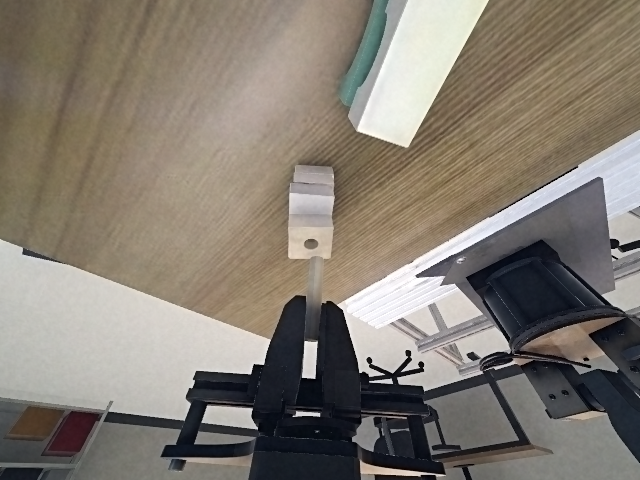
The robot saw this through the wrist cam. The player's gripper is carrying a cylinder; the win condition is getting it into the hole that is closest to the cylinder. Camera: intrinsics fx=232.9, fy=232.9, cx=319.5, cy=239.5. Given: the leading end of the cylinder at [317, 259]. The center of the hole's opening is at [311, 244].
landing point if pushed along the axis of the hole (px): [316, 245]

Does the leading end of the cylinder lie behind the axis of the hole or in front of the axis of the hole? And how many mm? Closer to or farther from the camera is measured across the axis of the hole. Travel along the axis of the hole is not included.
behind, 1 mm

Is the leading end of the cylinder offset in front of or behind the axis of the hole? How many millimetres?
behind, 1 mm

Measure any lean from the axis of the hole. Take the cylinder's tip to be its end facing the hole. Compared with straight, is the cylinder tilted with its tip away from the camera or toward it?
It's tilted with its tip toward the camera.
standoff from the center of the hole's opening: 13 mm

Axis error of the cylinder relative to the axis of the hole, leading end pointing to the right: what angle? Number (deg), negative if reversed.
+7

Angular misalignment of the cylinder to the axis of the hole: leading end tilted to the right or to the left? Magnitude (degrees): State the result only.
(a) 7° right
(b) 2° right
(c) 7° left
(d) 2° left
a
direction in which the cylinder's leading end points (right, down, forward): [0.06, -0.84, 0.53]

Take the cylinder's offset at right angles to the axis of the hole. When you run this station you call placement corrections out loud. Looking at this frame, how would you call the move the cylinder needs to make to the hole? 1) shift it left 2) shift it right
1

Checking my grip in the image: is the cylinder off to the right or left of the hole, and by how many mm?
Right, 3 mm
